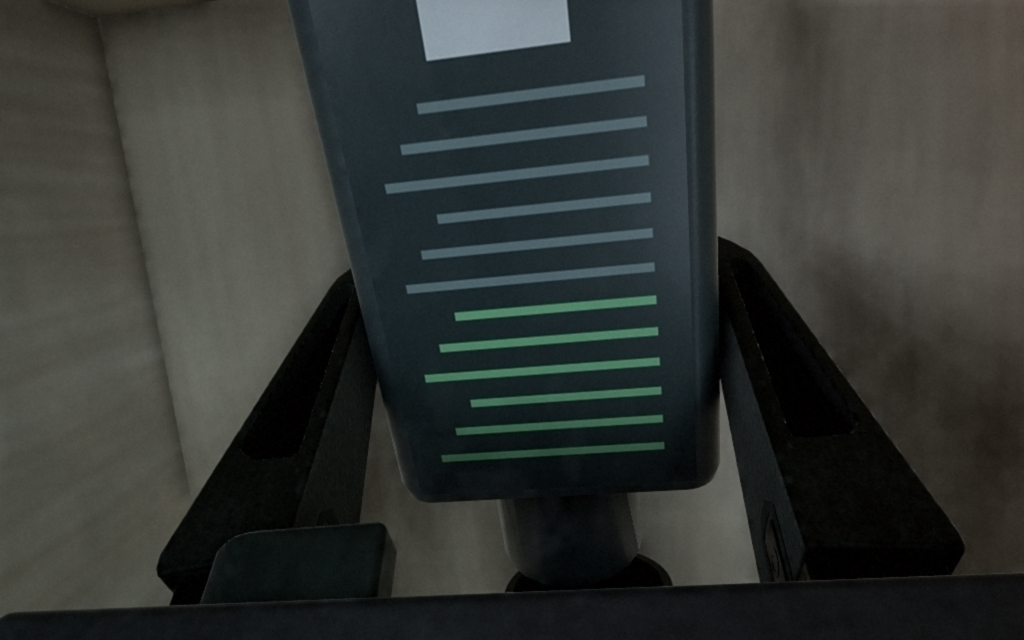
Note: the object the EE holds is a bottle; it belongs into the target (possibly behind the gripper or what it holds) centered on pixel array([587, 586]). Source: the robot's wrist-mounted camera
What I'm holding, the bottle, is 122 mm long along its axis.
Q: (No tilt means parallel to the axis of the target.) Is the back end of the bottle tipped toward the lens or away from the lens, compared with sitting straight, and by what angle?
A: Toward the lens, 15°
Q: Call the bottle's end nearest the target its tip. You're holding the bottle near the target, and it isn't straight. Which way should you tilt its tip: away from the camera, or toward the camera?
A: toward
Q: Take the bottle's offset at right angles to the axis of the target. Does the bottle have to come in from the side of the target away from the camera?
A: Yes
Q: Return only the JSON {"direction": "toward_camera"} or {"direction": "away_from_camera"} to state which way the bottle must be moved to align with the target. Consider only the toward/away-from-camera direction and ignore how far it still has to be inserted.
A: {"direction": "toward_camera"}
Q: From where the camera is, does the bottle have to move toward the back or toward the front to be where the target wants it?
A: front
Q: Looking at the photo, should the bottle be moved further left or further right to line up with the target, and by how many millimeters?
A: Further right, 1.9 mm
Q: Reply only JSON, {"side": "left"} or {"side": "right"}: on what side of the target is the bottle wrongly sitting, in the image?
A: {"side": "left"}
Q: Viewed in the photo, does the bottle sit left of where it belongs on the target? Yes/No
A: Yes
